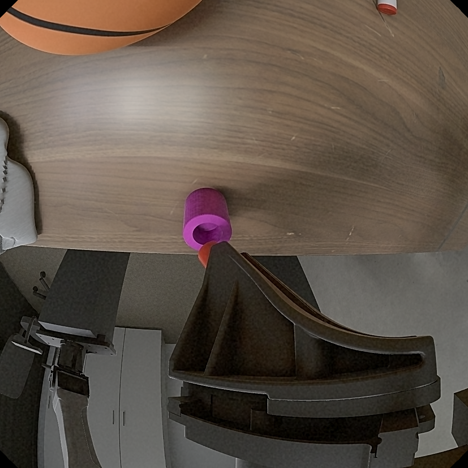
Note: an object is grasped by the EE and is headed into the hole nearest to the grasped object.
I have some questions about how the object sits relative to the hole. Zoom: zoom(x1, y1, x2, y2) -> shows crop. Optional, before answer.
zoom(150, 190, 250, 290)
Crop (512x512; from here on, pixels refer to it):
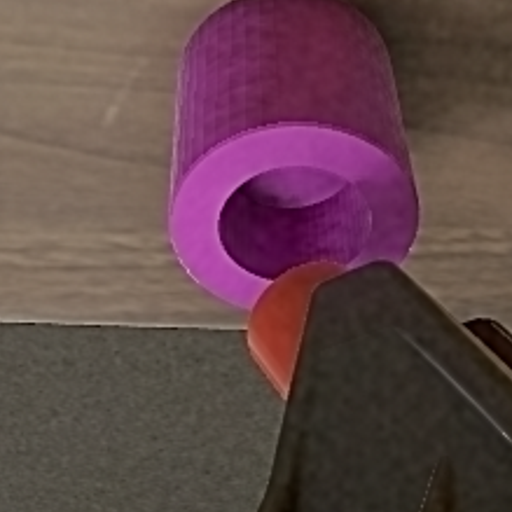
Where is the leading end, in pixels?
[307, 318]
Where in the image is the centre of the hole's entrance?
[294, 226]
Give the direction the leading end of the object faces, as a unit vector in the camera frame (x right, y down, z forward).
[-0.49, -0.44, 0.75]
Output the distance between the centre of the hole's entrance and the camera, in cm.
16.7 cm
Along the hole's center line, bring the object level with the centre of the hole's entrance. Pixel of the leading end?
[300, 227]
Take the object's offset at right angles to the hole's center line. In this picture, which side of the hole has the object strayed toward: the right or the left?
It has strayed toward the right.
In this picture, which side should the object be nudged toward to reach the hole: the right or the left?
It should be nudged toward the left.
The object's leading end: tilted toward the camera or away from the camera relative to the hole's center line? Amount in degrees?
11° away
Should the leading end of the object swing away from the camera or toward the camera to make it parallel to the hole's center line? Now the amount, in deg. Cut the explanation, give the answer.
11° toward
